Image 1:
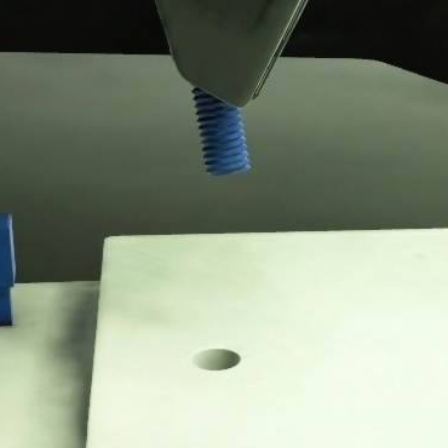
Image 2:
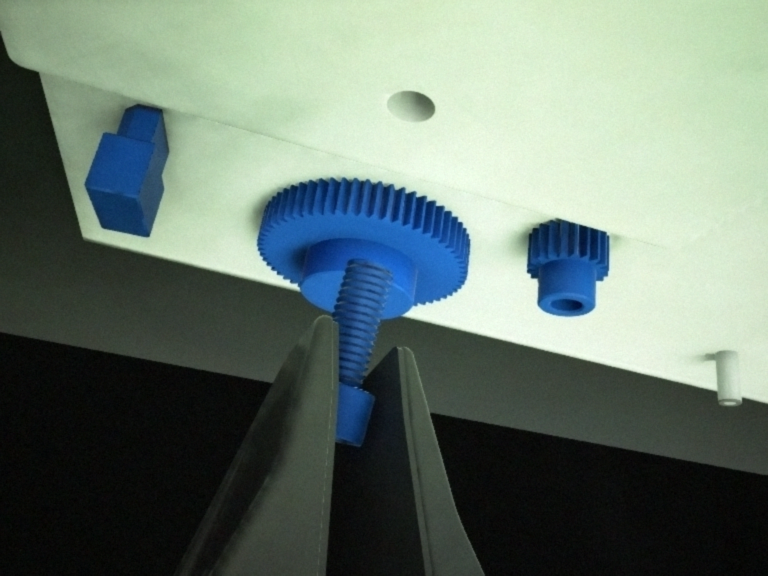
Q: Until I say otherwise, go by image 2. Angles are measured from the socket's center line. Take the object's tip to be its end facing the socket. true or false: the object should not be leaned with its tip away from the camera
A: false
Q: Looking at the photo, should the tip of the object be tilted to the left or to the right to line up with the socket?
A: To the left.
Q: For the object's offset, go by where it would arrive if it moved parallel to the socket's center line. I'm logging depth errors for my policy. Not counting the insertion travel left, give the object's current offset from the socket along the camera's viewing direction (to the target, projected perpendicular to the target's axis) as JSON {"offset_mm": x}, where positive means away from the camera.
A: {"offset_mm": -3.0}
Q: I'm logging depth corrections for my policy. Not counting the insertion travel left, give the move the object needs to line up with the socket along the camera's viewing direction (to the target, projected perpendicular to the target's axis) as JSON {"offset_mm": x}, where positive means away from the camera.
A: {"offset_mm": 3.0}
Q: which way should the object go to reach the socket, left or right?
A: right
